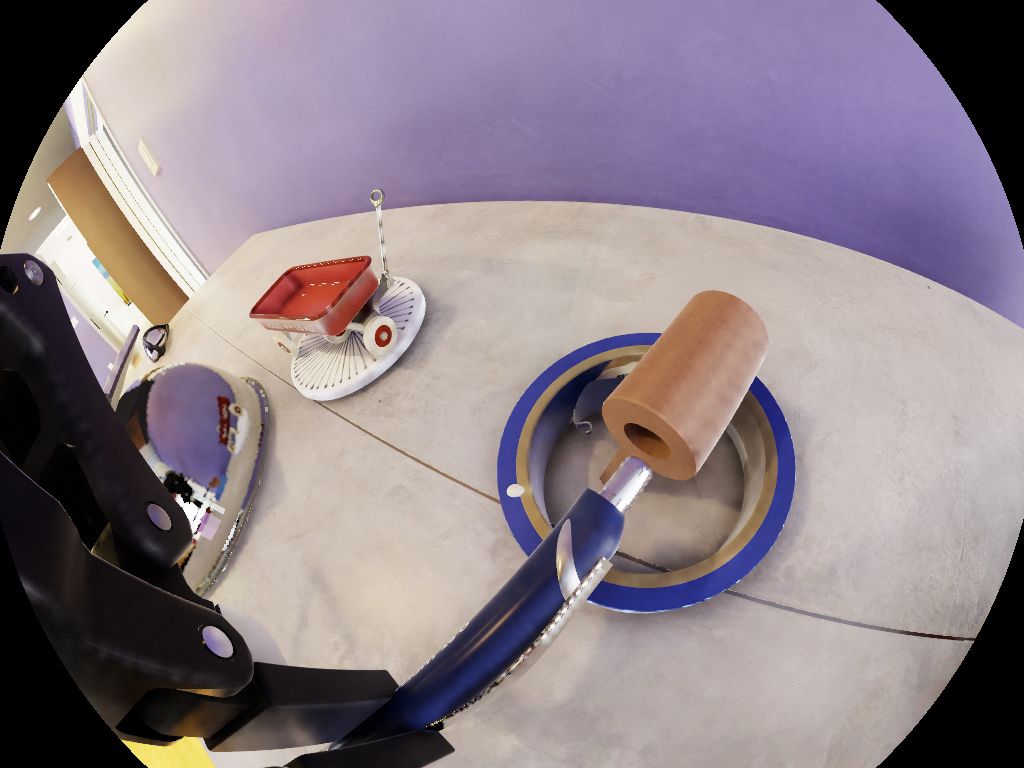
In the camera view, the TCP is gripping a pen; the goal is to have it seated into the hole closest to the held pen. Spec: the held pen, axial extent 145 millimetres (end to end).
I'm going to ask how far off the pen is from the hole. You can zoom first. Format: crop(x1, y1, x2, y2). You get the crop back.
crop(480, 310, 810, 640)
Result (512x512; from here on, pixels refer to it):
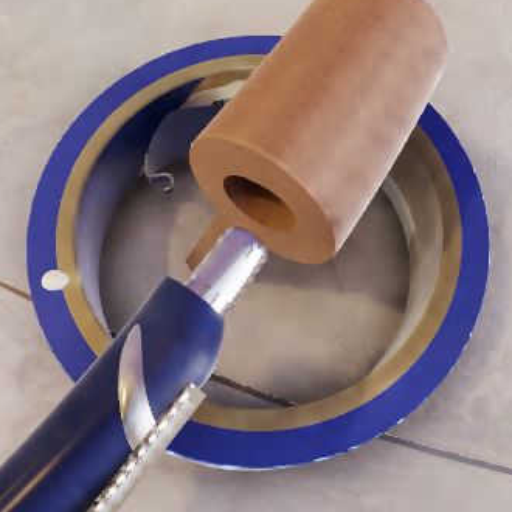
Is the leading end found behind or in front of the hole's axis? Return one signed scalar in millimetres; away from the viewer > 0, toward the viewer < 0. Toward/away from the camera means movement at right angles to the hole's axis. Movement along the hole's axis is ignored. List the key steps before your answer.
Leading end at [251, 236], hole at [259, 204]
Gap along the axis ≈ 8.2 mm
Pushed straight in, it lands at [289, 187]
Its miss has a component of 32.3 px toward the viewer
Scale that way ≈ 3.18 px/mm
Offset = 32.3 / 3.18 = 10.2 mm
=> -10.2
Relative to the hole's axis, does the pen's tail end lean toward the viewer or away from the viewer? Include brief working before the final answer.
If it were straight, the pen would be seen about 69° from end-on
It's seen about 74° from end-on
Its tail end leans 74 - 69 = 5° away from the viewer, so its leading end points toward the viewer
=> Away
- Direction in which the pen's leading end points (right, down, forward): [0.65, -0.73, 0.23]
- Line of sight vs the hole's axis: 66°
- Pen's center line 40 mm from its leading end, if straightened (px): [14, 489]
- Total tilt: 5°
